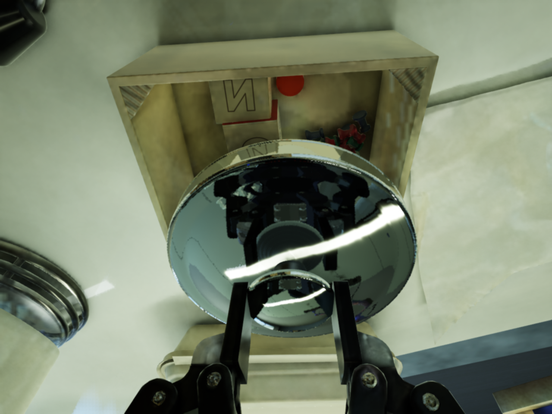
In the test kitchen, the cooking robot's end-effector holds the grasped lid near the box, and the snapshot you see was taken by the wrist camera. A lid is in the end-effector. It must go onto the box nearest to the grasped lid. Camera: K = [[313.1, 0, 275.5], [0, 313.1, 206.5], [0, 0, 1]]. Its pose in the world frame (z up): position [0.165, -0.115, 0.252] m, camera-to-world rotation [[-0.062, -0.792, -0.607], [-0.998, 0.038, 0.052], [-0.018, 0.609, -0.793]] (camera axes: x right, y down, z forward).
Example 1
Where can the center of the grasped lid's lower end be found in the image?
(289, 247)
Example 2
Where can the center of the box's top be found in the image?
(276, 201)
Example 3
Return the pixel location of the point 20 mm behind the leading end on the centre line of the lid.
(289, 273)
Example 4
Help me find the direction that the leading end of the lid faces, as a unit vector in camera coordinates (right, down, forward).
[0.04, -0.56, 0.82]
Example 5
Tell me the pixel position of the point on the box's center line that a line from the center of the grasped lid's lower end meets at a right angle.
(276, 206)
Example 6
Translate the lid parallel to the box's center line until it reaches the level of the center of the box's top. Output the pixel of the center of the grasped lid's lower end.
(289, 241)
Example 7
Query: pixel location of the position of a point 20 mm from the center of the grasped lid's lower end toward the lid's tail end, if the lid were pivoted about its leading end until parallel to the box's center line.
(290, 274)
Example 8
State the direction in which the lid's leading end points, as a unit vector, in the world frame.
[-0.06, -0.01, -1.00]
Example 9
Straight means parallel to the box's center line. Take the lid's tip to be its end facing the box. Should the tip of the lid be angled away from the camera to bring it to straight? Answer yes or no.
no
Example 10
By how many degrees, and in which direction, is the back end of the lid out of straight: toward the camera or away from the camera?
3°, toward the camera
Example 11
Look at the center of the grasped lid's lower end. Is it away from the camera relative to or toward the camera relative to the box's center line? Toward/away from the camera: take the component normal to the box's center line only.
away
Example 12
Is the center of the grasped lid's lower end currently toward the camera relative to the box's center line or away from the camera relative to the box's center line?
away
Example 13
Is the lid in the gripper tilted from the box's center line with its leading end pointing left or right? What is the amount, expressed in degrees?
1 degree right
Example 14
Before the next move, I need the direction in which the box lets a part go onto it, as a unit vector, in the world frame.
[0.00, 0.00, -1.00]
